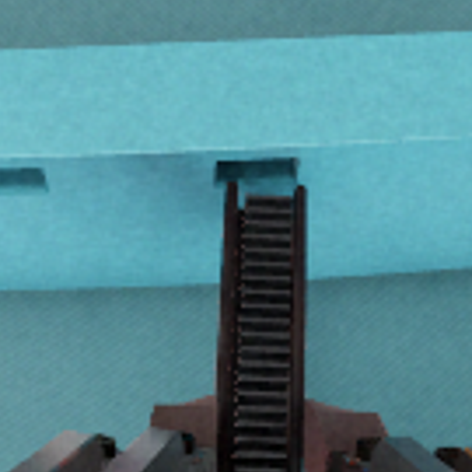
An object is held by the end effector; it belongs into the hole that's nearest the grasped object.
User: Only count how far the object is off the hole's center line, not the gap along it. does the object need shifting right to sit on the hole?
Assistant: no
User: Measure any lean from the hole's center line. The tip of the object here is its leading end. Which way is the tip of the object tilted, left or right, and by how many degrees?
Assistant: Right, 5.7 degrees
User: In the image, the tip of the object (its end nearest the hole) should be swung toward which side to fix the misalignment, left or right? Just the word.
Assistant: left
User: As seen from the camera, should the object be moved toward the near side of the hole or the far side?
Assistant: near
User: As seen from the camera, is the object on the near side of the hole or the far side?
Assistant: far
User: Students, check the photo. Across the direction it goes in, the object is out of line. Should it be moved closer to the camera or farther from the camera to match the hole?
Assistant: Closer
